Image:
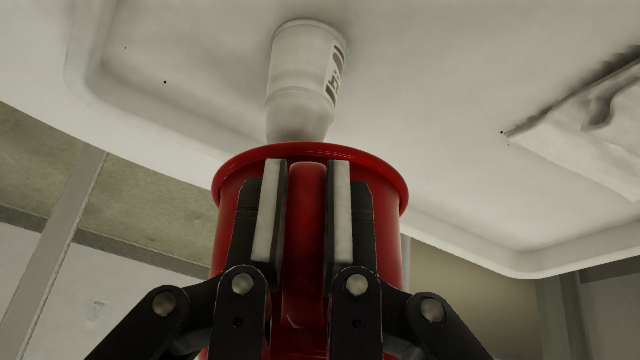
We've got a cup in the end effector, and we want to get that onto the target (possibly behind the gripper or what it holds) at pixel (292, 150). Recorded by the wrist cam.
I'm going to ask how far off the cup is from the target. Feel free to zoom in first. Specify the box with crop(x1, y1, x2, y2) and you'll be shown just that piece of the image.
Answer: crop(190, 70, 470, 350)
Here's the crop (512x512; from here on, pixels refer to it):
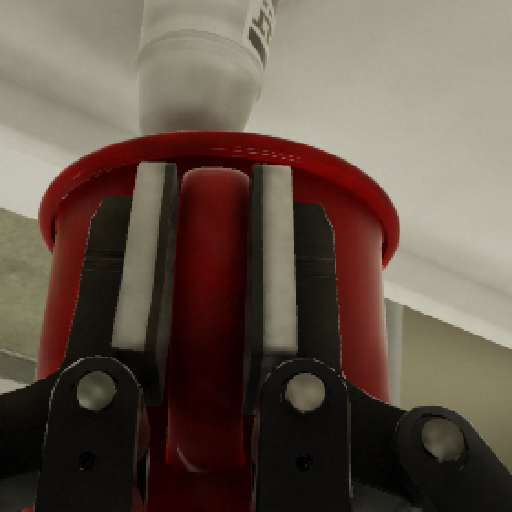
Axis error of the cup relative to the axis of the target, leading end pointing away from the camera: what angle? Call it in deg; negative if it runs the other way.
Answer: 2
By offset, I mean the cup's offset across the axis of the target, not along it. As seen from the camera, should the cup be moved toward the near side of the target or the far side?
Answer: far
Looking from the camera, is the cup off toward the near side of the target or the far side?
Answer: Near side
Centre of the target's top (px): (186, 146)
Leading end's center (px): (219, 228)
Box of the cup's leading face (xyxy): [42, 124, 396, 300]
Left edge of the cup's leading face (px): (42, 212)
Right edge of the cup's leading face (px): (389, 242)
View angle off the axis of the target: 57°
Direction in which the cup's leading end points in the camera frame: [0.03, -0.86, 0.52]
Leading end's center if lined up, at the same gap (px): (172, 223)
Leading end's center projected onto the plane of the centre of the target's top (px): (231, 151)
